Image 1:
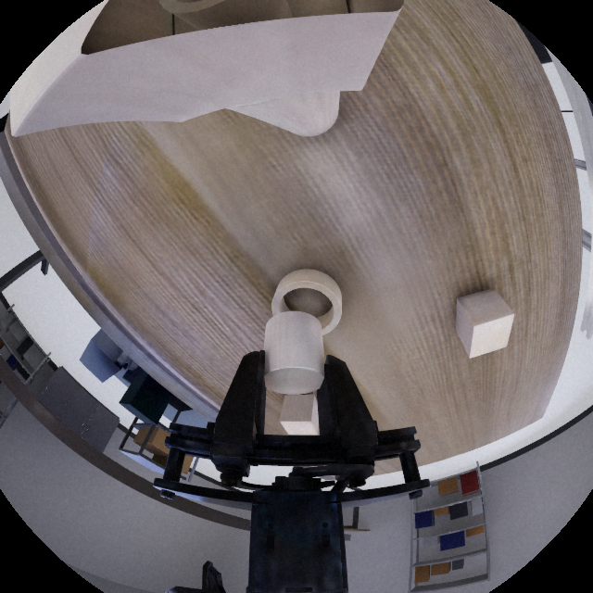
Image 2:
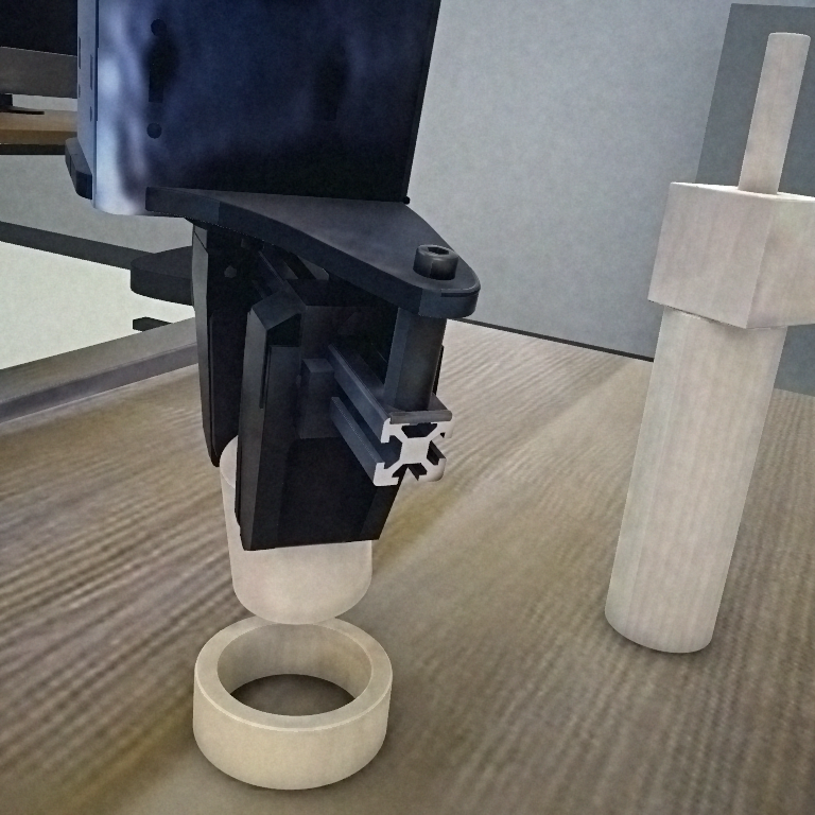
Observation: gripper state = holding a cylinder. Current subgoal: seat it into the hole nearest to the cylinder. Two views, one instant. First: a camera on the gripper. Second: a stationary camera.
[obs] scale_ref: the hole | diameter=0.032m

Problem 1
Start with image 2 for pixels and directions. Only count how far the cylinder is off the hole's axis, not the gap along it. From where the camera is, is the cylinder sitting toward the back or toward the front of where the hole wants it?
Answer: back
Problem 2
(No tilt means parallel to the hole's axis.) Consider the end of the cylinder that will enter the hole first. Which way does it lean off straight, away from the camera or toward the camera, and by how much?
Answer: Away from the camera, 12.2°
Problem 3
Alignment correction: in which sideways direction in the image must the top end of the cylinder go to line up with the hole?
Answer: Right
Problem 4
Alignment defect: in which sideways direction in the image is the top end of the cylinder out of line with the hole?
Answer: Left
